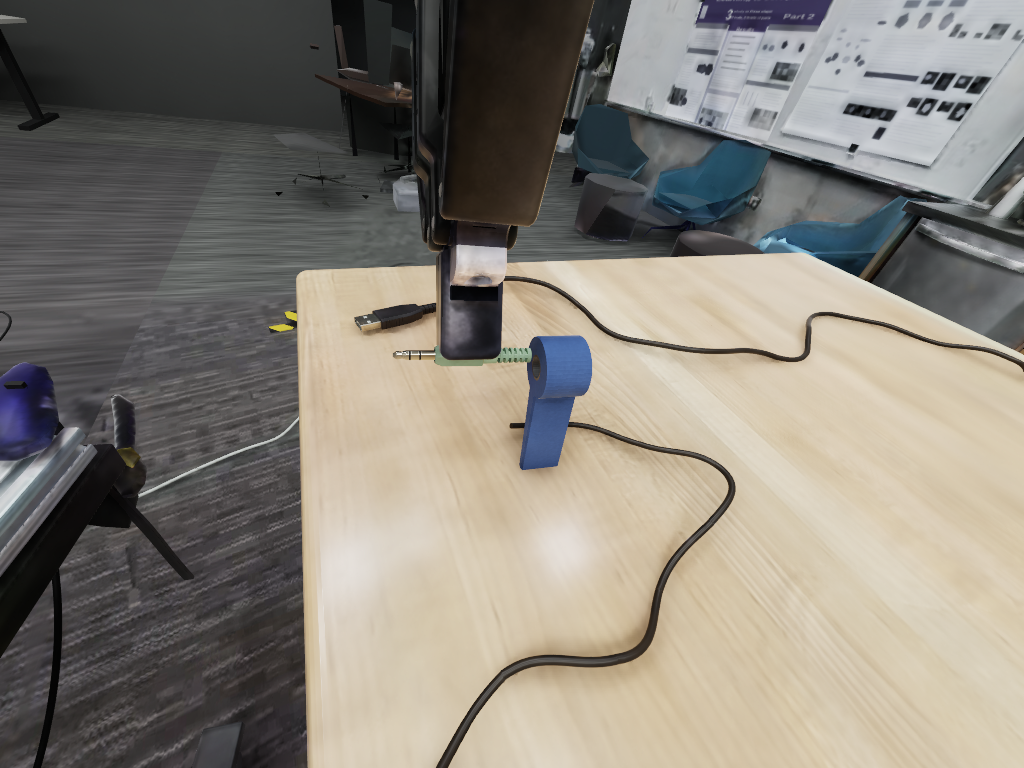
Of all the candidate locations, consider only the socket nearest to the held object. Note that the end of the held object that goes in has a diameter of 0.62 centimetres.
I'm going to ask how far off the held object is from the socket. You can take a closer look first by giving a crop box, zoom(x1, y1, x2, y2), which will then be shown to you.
zoom(470, 300, 570, 400)
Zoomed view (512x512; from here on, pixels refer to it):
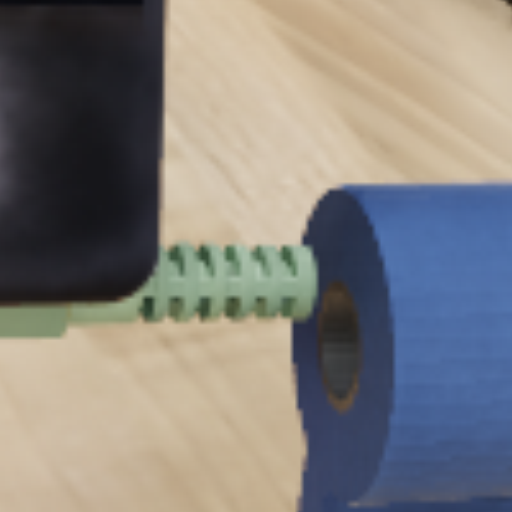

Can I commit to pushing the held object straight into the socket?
No. Move the held object 5.0 mm toward the bottom of the picture and 1.6 mm further from the camera. Then push it straight in.
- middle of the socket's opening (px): [339, 346]
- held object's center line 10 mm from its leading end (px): [178, 282]
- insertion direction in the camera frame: [0.96, -0.05, 0.26]
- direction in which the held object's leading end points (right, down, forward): [0.95, -0.02, 0.30]

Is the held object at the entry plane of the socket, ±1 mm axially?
no
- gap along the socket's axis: 3.2 mm
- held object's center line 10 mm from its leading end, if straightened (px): [176, 286]
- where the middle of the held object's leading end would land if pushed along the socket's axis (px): [343, 281]
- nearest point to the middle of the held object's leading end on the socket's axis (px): [300, 347]
